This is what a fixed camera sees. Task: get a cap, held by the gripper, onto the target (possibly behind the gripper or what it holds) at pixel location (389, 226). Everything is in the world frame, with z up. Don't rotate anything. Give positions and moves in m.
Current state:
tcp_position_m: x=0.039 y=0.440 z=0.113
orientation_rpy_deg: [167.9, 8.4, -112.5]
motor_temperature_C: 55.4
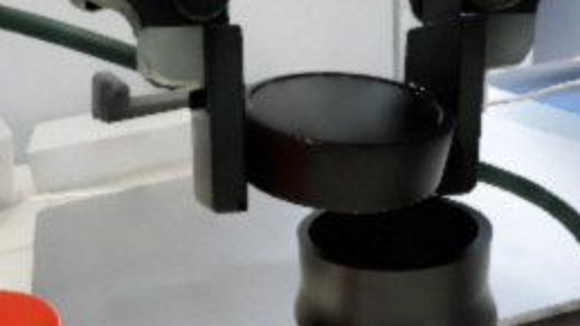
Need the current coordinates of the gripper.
x=0.039 y=0.440 z=0.113

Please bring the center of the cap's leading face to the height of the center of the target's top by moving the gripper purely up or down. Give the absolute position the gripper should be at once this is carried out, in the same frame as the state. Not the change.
x=0.039 y=0.440 z=0.099

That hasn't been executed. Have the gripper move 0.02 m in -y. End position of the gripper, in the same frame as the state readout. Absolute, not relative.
x=0.039 y=0.420 z=0.113
